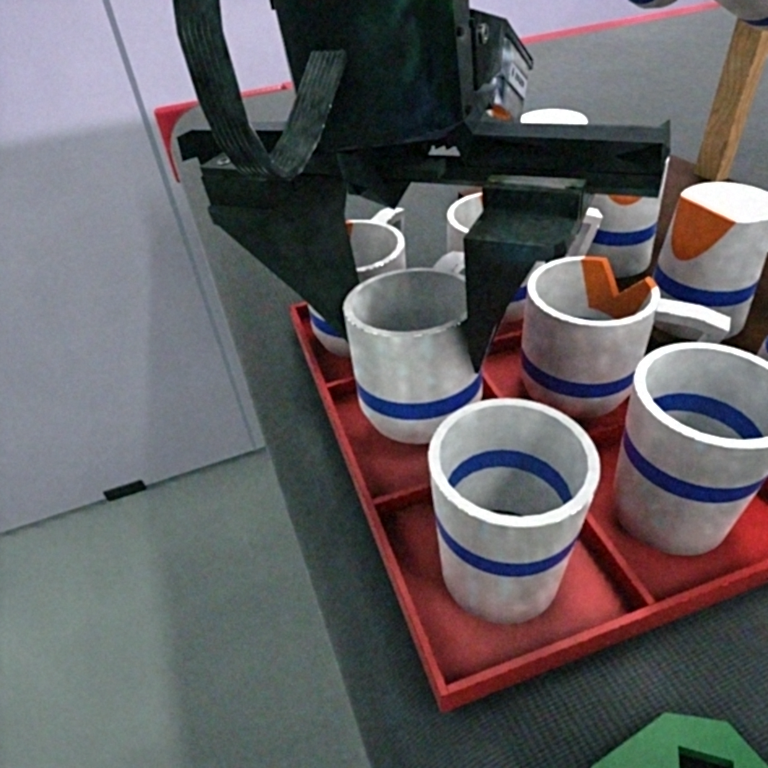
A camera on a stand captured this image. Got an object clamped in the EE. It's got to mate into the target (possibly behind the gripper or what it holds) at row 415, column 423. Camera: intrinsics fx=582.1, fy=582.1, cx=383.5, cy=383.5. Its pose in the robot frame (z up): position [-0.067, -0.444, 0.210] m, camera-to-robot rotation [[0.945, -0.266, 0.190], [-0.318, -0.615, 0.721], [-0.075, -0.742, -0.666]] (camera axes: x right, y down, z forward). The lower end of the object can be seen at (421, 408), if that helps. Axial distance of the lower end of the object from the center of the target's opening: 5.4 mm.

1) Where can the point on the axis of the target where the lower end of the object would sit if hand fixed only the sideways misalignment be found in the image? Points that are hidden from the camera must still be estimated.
(422, 406)
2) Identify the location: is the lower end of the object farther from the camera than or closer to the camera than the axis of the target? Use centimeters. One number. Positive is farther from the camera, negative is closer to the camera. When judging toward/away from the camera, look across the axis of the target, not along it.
-0.1
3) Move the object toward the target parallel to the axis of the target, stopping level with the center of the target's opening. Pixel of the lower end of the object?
(421, 416)
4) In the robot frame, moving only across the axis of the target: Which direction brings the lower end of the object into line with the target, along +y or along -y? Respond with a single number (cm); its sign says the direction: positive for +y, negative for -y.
0.1
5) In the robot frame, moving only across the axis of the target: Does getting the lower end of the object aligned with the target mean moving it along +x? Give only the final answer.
Yes
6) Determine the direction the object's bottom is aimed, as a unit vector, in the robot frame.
[0.01, -0.09, -1.00]
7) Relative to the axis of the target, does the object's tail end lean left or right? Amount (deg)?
2 degrees left
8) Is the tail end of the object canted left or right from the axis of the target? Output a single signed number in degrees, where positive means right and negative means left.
-2
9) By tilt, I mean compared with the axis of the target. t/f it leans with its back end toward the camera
false
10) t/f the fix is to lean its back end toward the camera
true
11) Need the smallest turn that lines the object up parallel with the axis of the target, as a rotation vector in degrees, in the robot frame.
[5, 0, 0]
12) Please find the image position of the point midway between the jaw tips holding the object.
(416, 356)
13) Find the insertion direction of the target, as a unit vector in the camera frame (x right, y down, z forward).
[0.07, 0.74, 0.67]
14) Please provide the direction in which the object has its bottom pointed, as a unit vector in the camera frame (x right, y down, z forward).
[0.11, 0.79, 0.60]
